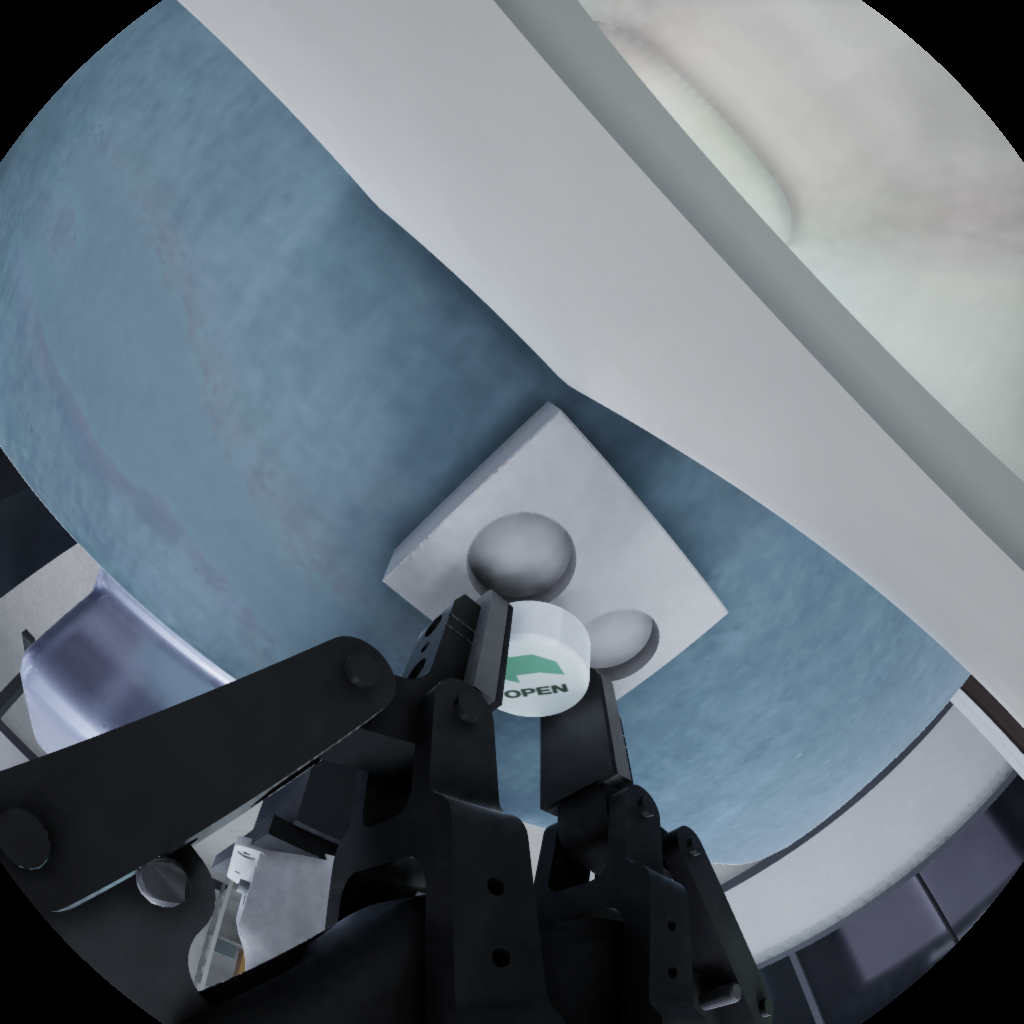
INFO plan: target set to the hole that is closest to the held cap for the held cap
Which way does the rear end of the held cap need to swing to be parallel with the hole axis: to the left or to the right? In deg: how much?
13° right
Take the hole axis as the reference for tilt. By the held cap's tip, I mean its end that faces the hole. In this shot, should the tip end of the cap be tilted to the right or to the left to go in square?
It should be tilted to the left.
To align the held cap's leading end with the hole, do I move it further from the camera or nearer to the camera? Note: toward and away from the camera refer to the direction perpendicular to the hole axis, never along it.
Nearer
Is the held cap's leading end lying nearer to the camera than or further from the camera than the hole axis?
Further
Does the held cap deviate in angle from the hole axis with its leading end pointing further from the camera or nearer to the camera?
Nearer
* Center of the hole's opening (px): (522, 564)
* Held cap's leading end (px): (532, 645)
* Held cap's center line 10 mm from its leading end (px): (528, 671)
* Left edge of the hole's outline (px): (467, 574)
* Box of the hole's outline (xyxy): [466, 512, 576, 610]
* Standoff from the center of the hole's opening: 0.026 m
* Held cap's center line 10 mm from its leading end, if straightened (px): (537, 669)
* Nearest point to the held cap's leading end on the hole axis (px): (531, 610)
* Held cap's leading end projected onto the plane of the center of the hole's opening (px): (523, 596)
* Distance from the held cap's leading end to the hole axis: 0.012 m
